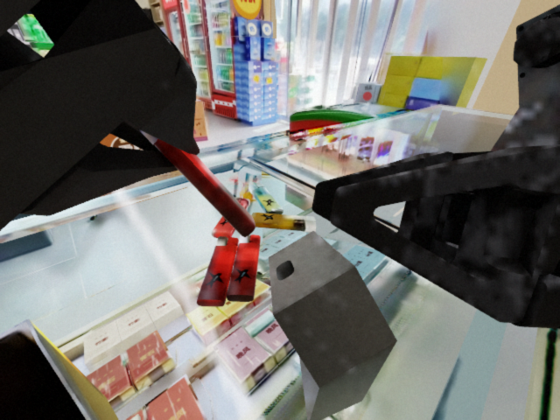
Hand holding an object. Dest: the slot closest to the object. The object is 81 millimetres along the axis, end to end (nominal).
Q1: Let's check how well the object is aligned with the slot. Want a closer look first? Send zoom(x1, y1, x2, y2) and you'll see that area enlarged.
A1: zoom(110, 90, 350, 330)
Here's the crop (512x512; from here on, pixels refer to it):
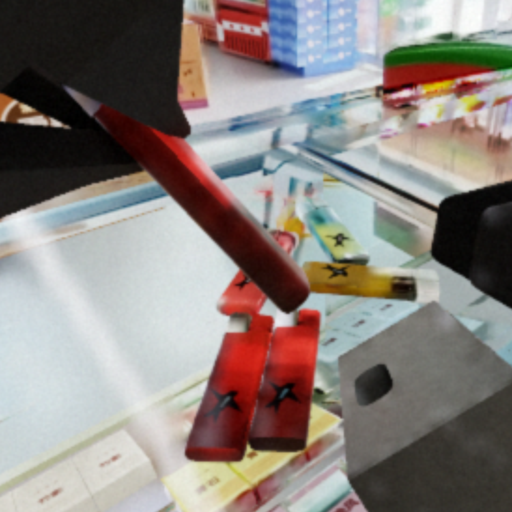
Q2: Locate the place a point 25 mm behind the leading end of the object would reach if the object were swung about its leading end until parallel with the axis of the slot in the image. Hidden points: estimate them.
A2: (249, 217)
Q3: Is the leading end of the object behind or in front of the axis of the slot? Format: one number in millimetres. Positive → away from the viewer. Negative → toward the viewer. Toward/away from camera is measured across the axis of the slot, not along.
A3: 5
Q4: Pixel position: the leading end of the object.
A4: (297, 295)
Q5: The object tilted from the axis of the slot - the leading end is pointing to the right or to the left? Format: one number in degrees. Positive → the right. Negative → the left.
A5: 10.7
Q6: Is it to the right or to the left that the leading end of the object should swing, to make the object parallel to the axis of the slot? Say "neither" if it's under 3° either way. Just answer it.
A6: left
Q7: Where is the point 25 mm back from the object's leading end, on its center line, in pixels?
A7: (235, 228)
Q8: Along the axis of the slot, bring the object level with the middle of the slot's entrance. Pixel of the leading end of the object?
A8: (354, 387)
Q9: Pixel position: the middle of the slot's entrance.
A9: (372, 383)
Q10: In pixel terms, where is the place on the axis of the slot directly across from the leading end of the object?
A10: (314, 288)
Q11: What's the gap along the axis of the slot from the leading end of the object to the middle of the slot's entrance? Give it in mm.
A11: 31 mm
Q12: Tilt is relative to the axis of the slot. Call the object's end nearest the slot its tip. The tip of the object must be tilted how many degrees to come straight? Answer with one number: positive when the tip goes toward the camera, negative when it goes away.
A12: +8.7°
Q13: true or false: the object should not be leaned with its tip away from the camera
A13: true
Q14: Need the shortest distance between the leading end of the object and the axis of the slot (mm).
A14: 7
